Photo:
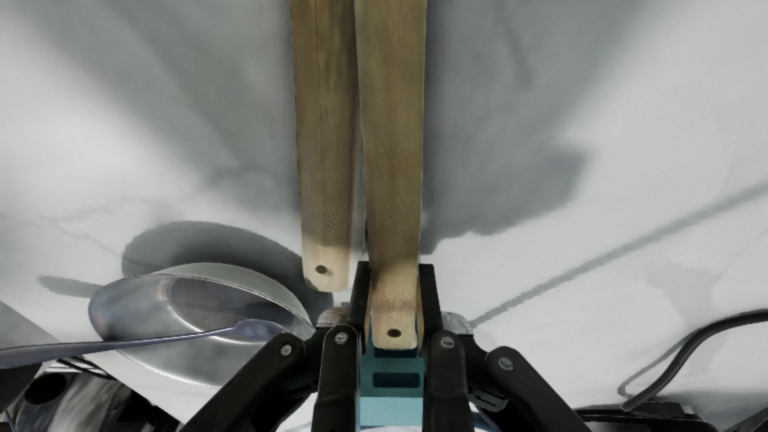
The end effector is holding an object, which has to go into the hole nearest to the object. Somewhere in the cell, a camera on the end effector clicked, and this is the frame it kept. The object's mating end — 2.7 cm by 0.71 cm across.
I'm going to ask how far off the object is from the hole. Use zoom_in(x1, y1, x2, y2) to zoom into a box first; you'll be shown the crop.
zoom_in(320, 240, 490, 410)
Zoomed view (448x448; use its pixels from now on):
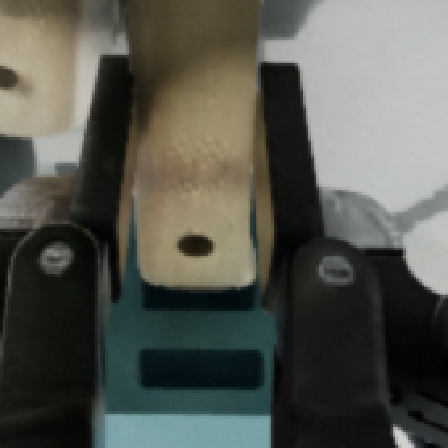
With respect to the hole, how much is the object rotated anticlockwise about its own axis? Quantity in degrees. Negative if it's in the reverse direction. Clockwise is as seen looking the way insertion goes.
-2
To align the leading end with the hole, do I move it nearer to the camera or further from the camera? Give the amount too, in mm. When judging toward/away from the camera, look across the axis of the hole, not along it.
2 mm nearer
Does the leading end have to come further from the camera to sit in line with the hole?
no
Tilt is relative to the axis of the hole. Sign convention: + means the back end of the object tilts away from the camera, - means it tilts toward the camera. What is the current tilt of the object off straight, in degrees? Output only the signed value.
+2
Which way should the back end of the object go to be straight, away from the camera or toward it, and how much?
Toward the camera, 2 degrees.
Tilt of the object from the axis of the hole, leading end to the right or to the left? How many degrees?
0°
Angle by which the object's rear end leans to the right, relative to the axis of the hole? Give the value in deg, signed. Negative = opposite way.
0
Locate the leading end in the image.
(198, 279)
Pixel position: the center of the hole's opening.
(199, 293)
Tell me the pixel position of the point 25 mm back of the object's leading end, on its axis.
(197, 215)
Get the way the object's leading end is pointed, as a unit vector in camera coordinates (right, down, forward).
[0.02, 0.83, 0.56]
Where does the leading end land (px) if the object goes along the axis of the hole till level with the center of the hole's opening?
(198, 286)
